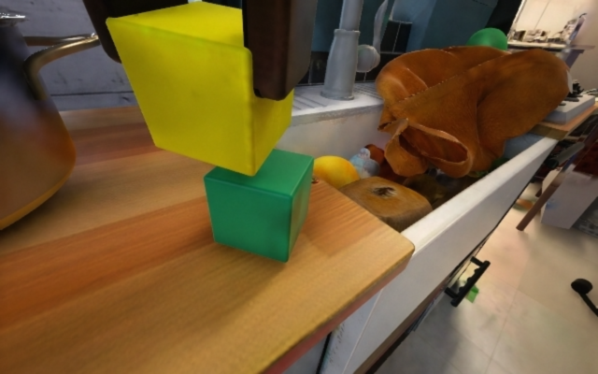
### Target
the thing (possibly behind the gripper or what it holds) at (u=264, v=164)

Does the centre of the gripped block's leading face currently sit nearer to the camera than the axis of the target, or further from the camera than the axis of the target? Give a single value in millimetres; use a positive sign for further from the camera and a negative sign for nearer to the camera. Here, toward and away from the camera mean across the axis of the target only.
-1.0

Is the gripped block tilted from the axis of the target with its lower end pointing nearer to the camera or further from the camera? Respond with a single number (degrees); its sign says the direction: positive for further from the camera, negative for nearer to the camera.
12

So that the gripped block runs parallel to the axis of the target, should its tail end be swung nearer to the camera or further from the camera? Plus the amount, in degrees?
Further, 12 deg

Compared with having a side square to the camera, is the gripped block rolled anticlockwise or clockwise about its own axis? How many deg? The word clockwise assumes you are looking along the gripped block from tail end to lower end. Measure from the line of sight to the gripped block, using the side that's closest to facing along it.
Clockwise, 33 deg
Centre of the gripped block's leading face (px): (230, 134)
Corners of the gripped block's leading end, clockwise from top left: (154, 148), (214, 103), (291, 124), (253, 179)
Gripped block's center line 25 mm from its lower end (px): (219, 41)
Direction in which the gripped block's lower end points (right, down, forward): [-0.11, 0.69, 0.71]
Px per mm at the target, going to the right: 2.9
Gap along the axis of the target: 11.1 mm
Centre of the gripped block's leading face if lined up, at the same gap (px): (264, 133)
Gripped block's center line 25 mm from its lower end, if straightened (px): (221, 37)
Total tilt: 12 deg
